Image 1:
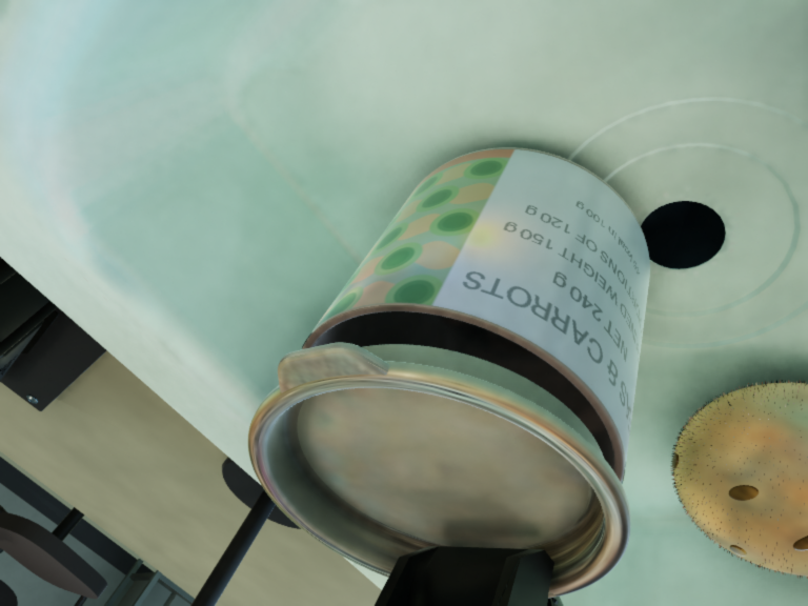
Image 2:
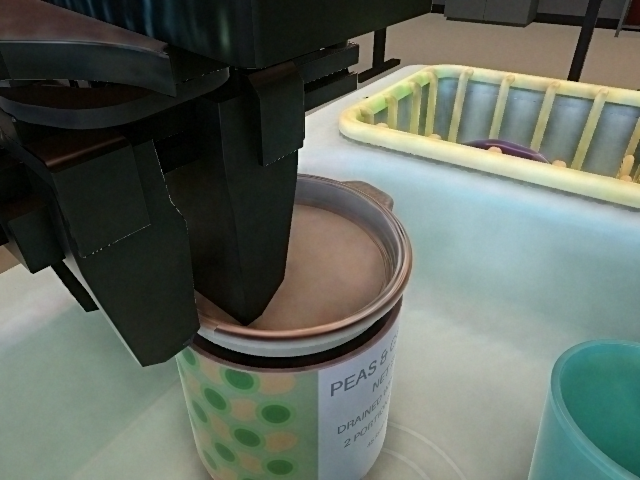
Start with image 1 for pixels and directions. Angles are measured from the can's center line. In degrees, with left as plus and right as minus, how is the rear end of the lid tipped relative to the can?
-5.9°

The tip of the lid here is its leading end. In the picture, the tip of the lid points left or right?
left

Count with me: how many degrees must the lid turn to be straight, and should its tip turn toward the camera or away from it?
1.8 degrees, toward the camera.

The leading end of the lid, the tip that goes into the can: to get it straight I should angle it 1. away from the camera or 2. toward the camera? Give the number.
2

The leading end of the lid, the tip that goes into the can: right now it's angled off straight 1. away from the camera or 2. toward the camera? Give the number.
1
